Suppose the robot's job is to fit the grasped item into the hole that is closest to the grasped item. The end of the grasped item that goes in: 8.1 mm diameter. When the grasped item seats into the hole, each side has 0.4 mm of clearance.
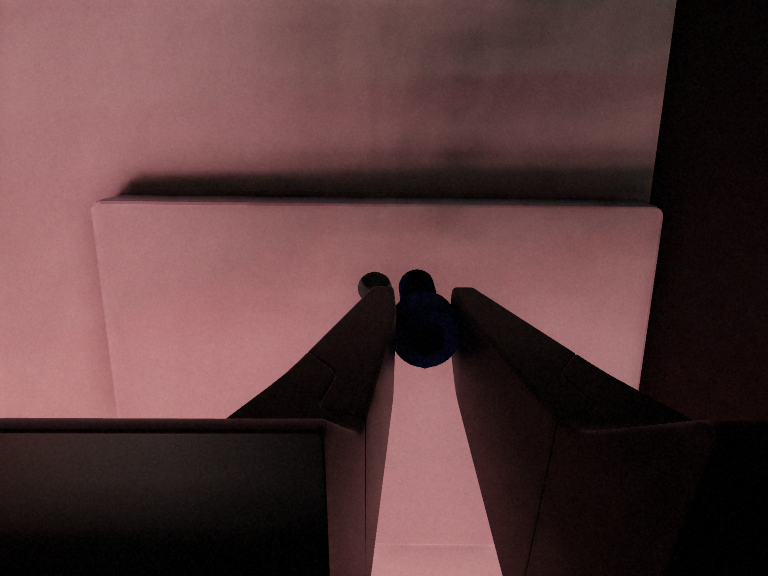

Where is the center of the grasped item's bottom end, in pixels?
(416, 285)

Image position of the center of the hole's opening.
(375, 288)

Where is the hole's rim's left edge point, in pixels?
(358, 288)

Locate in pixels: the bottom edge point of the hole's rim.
(375, 304)

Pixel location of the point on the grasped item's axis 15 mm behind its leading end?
(420, 309)

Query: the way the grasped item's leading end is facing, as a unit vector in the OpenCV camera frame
[-0.01, -0.34, 0.94]

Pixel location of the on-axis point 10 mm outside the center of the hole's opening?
(374, 298)

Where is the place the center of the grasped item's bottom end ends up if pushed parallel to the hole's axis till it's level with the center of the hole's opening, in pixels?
(412, 265)

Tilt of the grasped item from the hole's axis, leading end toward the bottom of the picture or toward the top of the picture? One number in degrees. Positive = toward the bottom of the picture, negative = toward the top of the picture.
-5

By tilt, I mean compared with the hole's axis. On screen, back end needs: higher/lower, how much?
Higher, 5°

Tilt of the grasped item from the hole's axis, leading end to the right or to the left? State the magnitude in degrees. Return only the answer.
1° left

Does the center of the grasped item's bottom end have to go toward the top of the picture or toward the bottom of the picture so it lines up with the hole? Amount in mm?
6 mm down

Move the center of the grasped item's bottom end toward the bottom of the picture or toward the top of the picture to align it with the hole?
Down

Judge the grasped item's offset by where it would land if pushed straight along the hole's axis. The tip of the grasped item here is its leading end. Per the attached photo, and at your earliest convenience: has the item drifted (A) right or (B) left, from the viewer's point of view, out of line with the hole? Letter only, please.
A

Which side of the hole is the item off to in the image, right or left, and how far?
Right, 10 mm
